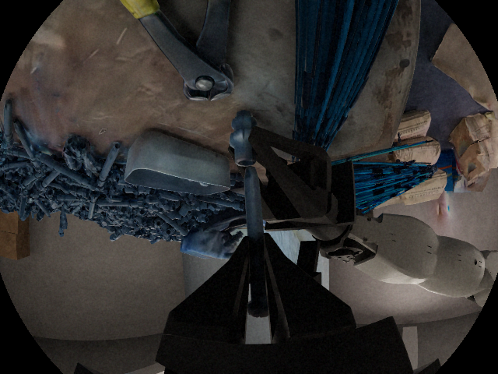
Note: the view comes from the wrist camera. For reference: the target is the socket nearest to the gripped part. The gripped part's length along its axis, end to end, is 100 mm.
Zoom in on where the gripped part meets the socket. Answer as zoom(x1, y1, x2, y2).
zoom(210, 140, 310, 240)
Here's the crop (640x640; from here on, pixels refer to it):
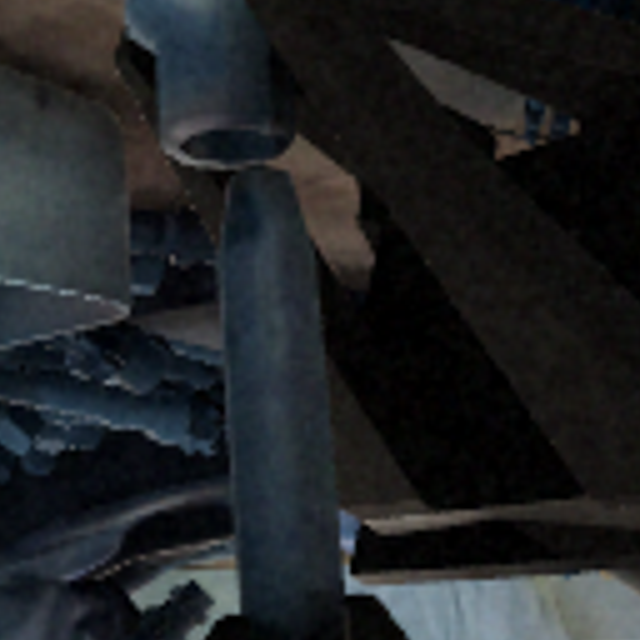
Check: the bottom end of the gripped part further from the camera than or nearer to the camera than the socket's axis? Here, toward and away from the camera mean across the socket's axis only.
nearer
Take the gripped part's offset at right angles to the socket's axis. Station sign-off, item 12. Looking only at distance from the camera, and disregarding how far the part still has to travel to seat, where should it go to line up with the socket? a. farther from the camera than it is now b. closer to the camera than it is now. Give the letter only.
a
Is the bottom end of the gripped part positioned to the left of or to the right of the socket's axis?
right
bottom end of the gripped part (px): (259, 178)
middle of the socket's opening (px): (227, 145)
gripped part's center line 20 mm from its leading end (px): (274, 360)
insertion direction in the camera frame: [-0.05, -0.97, 0.23]
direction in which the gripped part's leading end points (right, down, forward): [-0.07, -0.97, 0.25]
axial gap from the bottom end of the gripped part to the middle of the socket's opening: 5.0 mm
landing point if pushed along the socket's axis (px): (257, 135)
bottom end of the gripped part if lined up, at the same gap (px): (229, 187)
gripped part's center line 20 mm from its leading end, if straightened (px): (268, 361)
